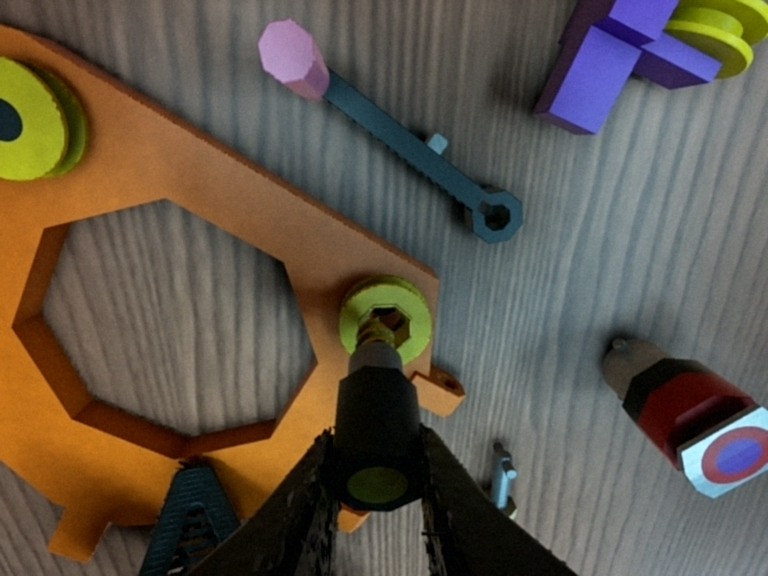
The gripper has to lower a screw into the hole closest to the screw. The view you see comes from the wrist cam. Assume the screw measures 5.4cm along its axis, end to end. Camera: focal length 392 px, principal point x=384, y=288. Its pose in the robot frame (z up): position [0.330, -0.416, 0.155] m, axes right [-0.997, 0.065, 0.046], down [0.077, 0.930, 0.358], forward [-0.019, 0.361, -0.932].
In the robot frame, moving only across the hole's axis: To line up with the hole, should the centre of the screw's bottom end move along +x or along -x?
-x
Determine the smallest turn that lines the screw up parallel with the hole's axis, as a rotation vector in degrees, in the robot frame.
[11, -1, 0]
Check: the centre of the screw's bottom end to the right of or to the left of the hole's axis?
Left
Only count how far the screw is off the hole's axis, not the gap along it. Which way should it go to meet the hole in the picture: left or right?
Right
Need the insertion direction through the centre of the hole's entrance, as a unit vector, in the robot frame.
[0.00, 0.00, -1.00]
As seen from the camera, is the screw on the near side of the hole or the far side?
near
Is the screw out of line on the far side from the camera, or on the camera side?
On the camera side, 6 mm.
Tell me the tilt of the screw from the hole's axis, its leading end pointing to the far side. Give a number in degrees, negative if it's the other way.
-11
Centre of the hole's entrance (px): x=385, y=329
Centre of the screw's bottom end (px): x=374, y=330
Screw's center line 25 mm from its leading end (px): x=375, y=386
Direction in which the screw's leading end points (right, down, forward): [-0.03, -0.52, 0.85]
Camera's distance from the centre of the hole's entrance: 14.3 cm
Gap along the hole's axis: 12 mm
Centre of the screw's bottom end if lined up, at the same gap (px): x=387, y=345
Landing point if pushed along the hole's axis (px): x=373, y=315
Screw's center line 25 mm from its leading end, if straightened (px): x=376, y=373
